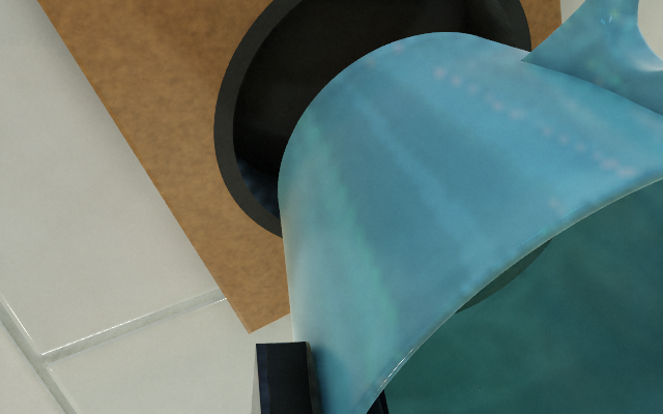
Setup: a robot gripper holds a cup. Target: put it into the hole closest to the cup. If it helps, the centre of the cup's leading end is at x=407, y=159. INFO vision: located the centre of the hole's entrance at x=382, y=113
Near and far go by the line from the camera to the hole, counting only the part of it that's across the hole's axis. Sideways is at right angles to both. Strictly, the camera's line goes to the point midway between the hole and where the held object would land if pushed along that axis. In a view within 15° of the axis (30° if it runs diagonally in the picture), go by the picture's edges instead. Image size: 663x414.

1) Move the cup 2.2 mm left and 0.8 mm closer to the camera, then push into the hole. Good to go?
Not yet. That move goes the wrong way. Move the cup 2.2 mm right and 0.8 mm closer to the camera. Then slide it straight in.
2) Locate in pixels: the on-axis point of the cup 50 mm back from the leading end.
x=534, y=315
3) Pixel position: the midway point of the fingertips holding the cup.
x=312, y=377
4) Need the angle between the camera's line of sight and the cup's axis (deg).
43°
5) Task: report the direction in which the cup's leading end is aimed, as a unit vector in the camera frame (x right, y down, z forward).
[-0.35, -0.58, 0.74]
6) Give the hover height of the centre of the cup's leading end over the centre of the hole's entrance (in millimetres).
17.1 mm
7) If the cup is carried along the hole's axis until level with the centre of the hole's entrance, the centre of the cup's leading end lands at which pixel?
x=376, y=121
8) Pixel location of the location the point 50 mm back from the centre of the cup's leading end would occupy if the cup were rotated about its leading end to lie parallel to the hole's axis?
x=535, y=316
